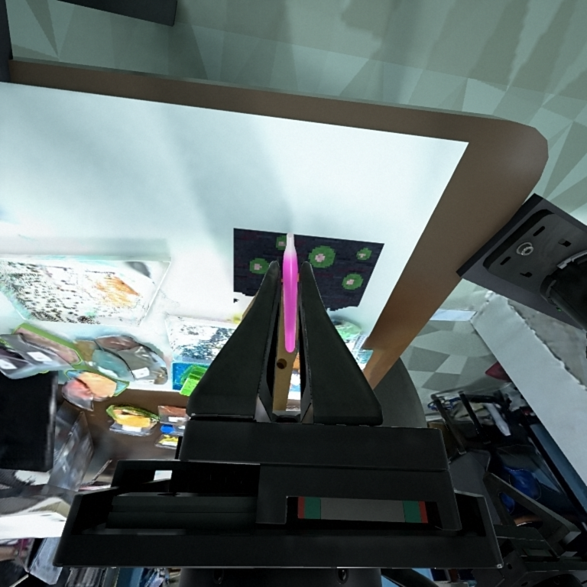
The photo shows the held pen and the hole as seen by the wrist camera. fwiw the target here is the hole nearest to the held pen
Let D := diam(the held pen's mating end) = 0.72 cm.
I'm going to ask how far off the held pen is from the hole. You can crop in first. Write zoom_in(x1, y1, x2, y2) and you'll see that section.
zoom_in(250, 300, 350, 400)
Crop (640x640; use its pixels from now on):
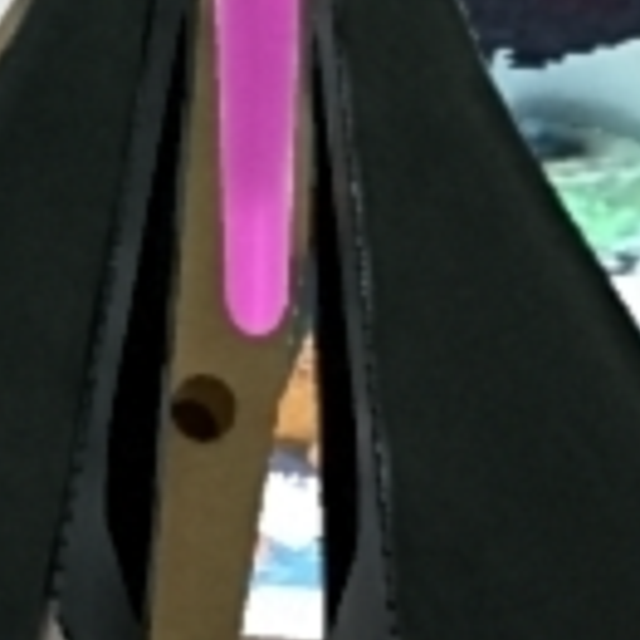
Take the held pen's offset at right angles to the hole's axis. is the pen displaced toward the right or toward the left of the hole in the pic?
toward the right
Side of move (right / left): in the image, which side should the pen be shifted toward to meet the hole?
Left
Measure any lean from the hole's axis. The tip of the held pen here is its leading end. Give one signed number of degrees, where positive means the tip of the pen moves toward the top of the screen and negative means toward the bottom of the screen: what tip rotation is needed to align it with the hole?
8
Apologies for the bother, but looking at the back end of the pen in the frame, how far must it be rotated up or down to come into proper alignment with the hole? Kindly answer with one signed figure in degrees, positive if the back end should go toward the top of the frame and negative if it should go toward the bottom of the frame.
-8°
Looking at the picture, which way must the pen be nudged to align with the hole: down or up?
Down
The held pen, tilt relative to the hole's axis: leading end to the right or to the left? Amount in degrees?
10° right
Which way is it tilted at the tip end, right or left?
right
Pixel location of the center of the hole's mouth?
(203, 408)
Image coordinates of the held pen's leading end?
(256, 310)
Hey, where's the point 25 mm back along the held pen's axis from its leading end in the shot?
(257, 221)
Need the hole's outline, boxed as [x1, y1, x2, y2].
[170, 374, 236, 442]
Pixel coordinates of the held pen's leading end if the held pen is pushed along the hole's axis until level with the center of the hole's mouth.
(225, 356)
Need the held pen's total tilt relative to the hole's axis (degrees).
13
